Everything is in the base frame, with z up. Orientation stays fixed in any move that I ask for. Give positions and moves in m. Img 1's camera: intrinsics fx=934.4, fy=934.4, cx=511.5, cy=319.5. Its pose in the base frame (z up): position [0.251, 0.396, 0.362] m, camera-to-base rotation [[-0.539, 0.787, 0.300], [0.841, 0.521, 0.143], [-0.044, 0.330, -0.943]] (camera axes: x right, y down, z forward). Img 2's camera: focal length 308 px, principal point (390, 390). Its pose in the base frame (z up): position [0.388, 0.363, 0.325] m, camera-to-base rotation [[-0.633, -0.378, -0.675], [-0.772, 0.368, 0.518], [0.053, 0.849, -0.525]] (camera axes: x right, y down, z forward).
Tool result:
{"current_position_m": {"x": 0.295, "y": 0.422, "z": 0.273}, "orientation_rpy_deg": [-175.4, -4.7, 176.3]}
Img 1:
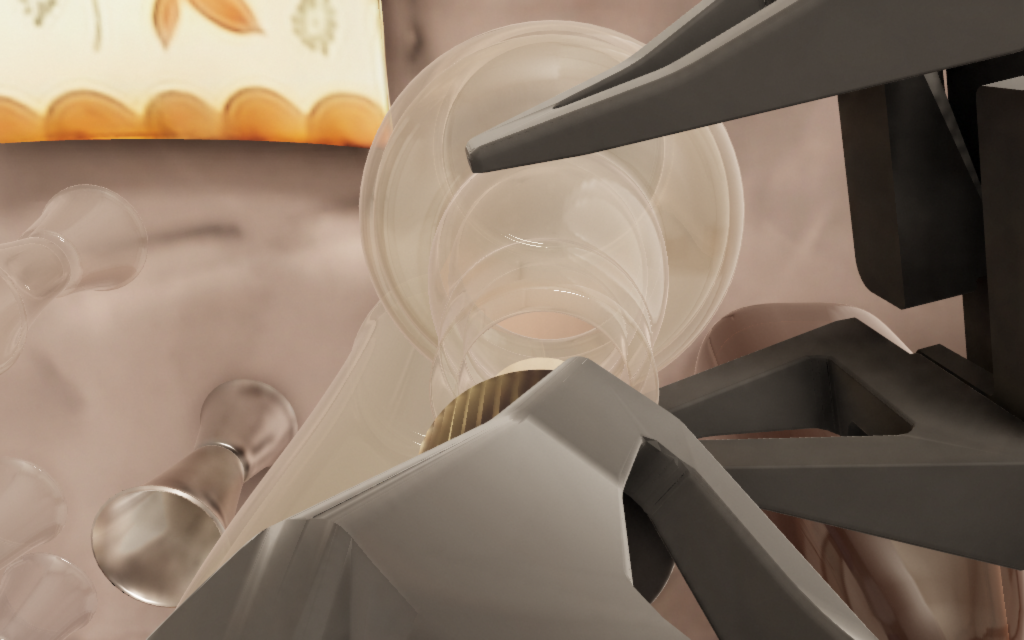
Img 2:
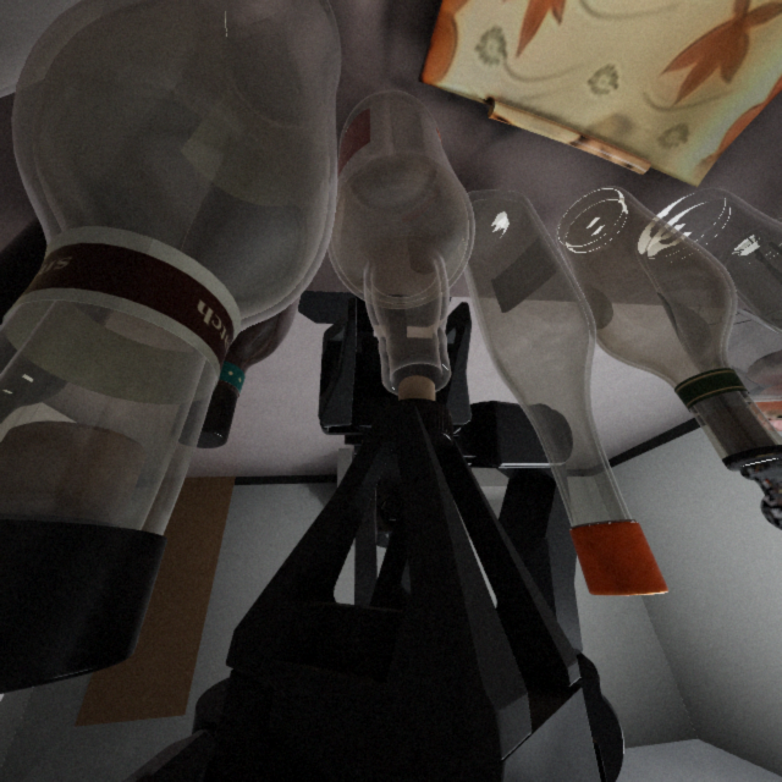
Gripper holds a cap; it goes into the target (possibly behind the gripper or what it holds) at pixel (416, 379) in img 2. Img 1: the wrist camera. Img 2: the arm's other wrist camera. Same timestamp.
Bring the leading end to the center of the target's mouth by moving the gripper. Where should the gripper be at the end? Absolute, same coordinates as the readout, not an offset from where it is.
{"x": 0.295, "y": 0.422, "z": 0.270}
